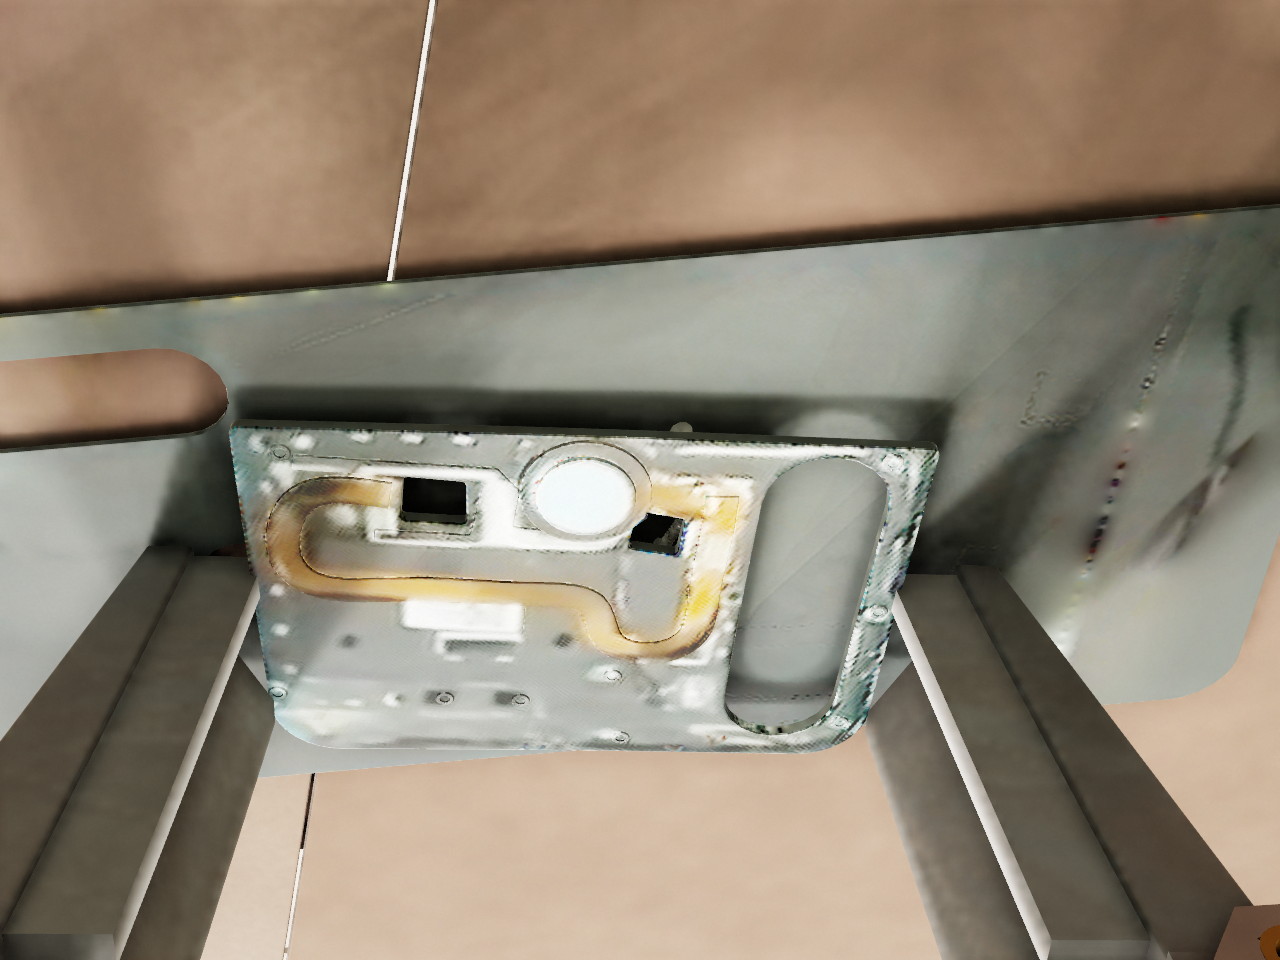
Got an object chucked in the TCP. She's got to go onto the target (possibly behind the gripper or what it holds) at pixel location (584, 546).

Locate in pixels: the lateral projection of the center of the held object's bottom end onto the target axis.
(585, 571)

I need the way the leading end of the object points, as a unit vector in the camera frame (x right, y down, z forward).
[-0.04, -0.64, 0.77]

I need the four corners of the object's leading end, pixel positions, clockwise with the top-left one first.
(229, 416), (939, 437), (857, 745), (278, 738)

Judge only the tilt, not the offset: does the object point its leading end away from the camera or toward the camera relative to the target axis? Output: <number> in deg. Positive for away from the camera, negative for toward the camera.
+1

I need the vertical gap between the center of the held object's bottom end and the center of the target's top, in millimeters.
3.8 mm

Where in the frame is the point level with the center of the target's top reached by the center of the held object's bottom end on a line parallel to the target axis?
(580, 575)

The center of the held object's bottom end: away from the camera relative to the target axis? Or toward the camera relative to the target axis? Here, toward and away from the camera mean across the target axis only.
away

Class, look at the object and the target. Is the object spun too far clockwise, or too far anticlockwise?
clockwise

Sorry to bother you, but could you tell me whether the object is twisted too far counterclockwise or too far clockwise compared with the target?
Clockwise

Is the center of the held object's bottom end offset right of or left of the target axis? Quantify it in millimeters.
left, 0.6 mm

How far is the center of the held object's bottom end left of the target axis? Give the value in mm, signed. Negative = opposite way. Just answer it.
+0.6

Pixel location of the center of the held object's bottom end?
(581, 600)

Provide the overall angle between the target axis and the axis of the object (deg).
2 degrees
